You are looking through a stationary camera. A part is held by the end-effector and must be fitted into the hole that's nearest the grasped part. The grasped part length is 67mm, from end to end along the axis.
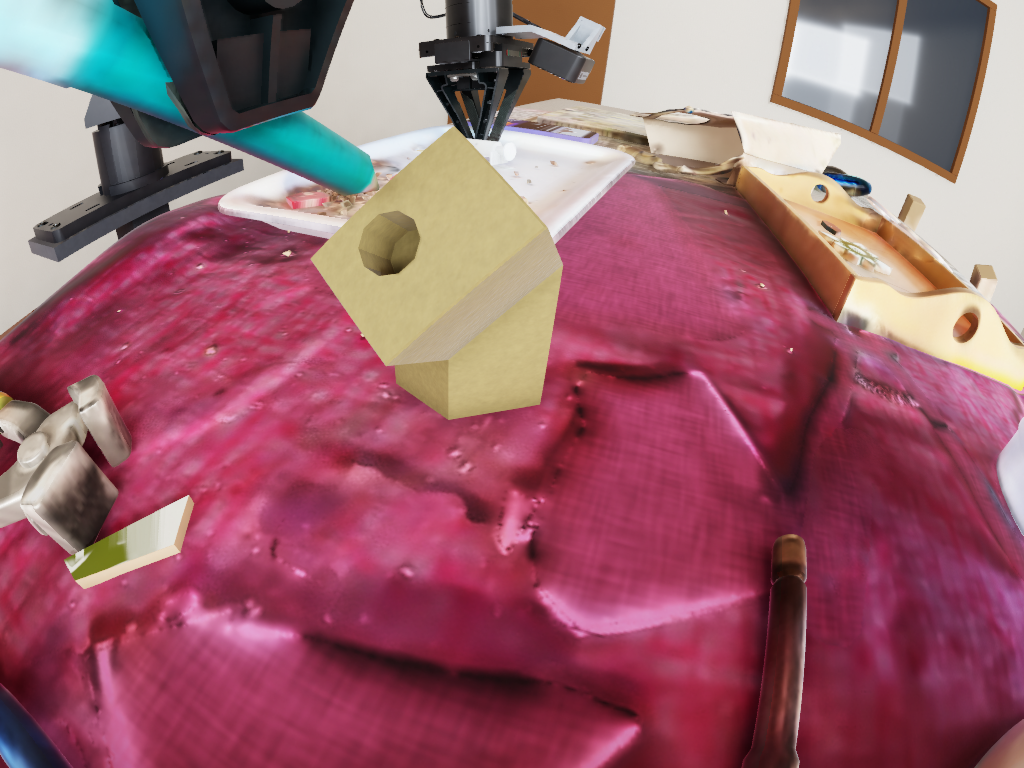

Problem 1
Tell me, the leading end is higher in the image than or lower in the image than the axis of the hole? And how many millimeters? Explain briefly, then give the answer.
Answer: Leading end at [377, 188], hole at [388, 243]
Gap along the axis ≈ 9.6 mm
Pushed straight in, it lands at [400, 203]
Its miss has a component of 38.0 px toward the top of the picture
Scale that way ≈ 5.25 px/mm
Offset = 38.0 / 5.25 = 7.2 mm
=> higher, 7.2 mm
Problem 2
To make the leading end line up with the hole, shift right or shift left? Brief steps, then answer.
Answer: Leading end at [377, 188], hole at [388, 243]
Gap along the axis ≈ 9.6 mm
Pushed straight in, it lands at [400, 203]
Its miss has a component of 10.4 px right
Scale that way ≈ 5.03 px/mm
Offset = 10.4 / 5.03 = 2.1 mm
=> left
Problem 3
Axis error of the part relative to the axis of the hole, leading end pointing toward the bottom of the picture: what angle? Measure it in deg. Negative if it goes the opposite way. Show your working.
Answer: Leading end at [377, 188]
30 mm back along its center line: [262, 127]
If it were straight, that would be at [262, 113]
The difference has a component of 13.9 px toward the bottom of the picture
At about 7.93 px/mm, that's 13.9 / 7.93 = 1.8 mm
Its tail end leans asin(1.8 / 30) = 3° that way, so its leading end points toward the top of the picture
=> -3
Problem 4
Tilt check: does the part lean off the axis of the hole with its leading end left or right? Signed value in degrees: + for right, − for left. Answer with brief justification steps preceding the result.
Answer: Leading end at [377, 188]
30 mm back along its center line: [262, 127]
If it were straight, that would be at [262, 113]
The difference has a component of 2.0 px right
At about 7.19 px/mm, that's 2.0 / 7.19 = 0.3 mm
Its tail end leans asin(0.3 / 30) = 1° that way, so its leading end points left
=> -1
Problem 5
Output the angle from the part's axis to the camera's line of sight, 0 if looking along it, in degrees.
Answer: 30 degrees
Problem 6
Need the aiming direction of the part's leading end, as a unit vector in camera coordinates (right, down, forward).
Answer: [0.17, -0.14, 0.98]
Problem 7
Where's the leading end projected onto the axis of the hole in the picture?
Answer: [363, 231]
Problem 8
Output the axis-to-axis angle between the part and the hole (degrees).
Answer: 3 degrees
